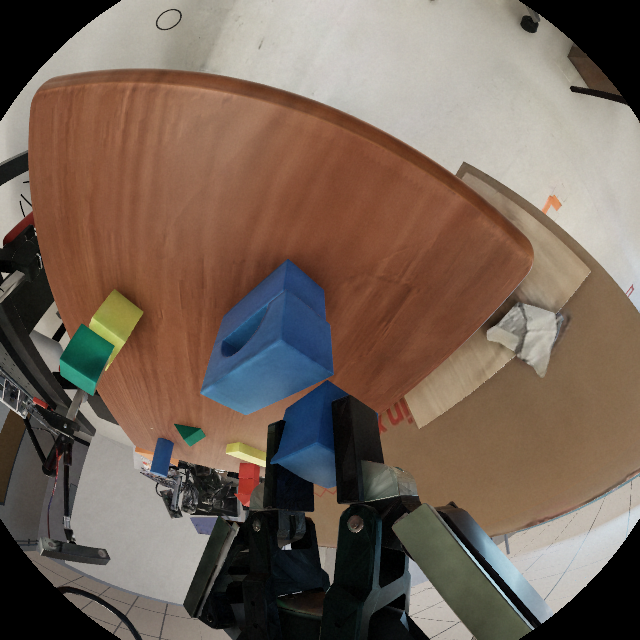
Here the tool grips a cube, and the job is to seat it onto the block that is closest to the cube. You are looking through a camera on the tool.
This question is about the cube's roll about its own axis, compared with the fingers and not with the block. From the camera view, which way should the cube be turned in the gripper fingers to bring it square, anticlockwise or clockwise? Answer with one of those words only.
clockwise
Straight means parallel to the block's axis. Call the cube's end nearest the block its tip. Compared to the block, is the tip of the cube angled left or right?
Right.
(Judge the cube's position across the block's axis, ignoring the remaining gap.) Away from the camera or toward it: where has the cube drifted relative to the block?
Away from it
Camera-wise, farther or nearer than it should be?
Farther
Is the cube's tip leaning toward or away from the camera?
It's leaning away from the camera.
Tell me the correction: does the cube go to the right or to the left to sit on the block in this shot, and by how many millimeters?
To the left, 31.8 millimeters
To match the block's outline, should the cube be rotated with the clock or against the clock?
with
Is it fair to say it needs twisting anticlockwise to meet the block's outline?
No
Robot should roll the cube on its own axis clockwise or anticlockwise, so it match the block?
clockwise
